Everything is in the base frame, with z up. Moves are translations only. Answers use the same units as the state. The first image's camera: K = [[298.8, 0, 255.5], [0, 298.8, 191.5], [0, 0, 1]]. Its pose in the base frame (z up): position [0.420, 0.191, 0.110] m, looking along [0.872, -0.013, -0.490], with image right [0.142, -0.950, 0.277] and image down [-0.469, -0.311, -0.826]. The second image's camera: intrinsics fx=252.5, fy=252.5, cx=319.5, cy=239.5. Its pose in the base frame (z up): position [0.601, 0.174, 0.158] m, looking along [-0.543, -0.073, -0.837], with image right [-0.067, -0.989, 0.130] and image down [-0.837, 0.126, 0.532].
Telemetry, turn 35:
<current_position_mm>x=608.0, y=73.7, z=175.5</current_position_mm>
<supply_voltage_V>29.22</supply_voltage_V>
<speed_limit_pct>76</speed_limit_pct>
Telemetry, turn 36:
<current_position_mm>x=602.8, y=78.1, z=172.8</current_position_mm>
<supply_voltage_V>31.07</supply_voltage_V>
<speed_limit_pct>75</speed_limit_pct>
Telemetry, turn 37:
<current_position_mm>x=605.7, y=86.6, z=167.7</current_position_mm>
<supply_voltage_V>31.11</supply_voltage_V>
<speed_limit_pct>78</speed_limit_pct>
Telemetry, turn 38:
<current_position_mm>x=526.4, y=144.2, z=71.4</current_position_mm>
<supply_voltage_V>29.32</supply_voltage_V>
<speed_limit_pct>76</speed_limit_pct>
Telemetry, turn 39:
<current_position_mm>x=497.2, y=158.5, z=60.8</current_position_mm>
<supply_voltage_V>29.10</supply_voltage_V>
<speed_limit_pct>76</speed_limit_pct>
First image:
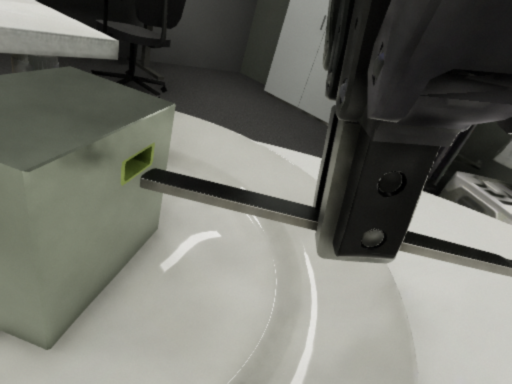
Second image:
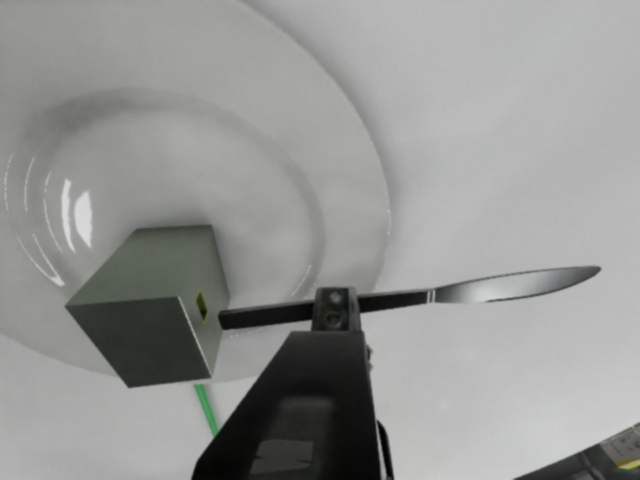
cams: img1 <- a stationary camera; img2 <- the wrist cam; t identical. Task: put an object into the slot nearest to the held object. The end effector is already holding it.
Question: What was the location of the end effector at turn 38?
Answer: x=526.4, y=144.2, z=71.4
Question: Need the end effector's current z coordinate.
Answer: 60.8
